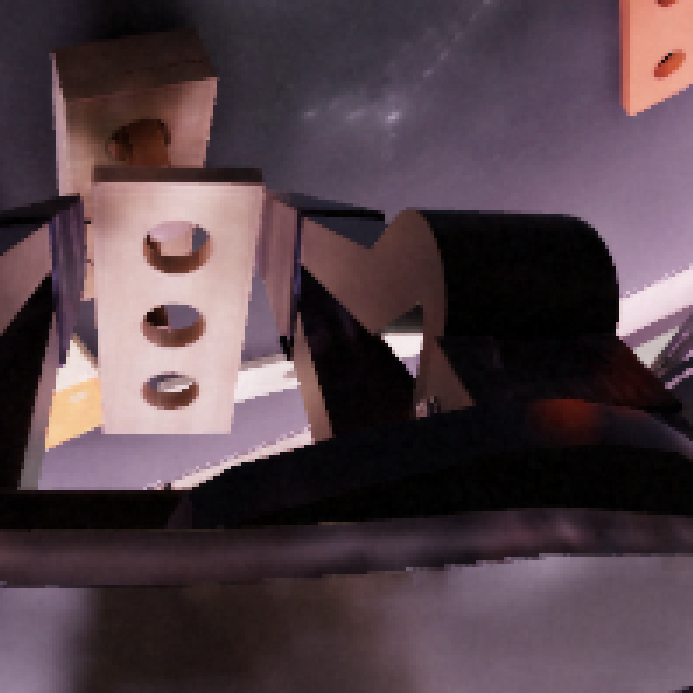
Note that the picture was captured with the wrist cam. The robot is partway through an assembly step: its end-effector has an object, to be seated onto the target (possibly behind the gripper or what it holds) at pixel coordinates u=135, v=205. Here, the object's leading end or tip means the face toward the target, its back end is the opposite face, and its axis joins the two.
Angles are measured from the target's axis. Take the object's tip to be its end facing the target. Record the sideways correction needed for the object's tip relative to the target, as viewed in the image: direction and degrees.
Left, 11.0°
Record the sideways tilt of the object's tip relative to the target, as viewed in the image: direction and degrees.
Right, 11.0°
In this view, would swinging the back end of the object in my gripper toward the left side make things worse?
Yes
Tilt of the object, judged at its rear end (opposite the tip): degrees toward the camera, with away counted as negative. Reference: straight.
18.1°
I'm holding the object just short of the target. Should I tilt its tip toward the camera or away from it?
Toward the camera.
